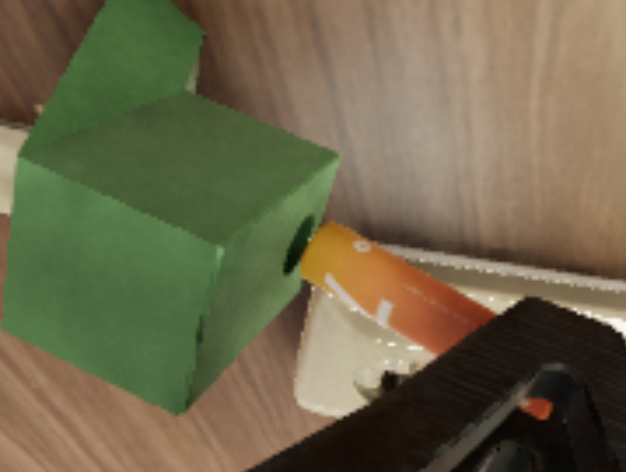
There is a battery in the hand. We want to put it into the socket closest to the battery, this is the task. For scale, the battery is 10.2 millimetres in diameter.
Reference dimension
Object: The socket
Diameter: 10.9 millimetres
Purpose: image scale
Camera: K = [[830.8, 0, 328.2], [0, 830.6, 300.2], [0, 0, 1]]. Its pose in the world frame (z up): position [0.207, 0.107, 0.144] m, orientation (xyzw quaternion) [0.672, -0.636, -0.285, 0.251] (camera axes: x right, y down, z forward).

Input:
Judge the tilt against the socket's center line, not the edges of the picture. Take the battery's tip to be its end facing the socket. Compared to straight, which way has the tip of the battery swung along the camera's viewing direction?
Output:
Away from the camera
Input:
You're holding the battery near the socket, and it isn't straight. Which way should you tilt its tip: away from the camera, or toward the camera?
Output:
toward
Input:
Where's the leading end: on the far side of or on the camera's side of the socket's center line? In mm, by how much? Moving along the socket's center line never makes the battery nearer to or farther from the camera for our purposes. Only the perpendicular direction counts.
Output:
Hard to tell from this view: somewhere between 8.0 mm to the camera's side and 3.0 mm to the far side. I'd look again from closer, or from another side.
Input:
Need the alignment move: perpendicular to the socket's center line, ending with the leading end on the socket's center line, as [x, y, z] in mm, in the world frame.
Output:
[-2.8, -0.3, -1.9]
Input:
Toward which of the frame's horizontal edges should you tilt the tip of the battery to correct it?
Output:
Toward the bottom edge
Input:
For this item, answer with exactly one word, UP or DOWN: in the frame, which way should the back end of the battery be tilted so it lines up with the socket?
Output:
UP
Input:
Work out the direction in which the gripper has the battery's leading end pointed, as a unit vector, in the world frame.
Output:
[0.12, 0.86, -0.50]
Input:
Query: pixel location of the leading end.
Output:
(316, 248)
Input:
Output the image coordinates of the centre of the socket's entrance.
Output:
(299, 244)
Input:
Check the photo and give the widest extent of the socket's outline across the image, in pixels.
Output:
68
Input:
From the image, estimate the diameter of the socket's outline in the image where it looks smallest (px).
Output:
16
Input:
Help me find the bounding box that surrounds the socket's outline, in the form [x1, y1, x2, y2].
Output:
[283, 213, 314, 275]
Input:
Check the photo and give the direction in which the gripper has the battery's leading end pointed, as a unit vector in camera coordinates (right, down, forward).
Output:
[-0.82, -0.49, 0.29]
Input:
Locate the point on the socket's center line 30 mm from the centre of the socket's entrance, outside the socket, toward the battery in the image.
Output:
(471, 320)
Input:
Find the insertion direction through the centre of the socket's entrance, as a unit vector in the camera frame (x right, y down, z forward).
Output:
[-0.90, -0.41, 0.17]
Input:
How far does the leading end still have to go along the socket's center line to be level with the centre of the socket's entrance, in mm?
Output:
3.6 mm
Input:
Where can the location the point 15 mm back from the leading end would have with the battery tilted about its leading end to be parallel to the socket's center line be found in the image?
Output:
(403, 286)
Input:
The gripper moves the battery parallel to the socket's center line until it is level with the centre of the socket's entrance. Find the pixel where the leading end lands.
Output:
(296, 239)
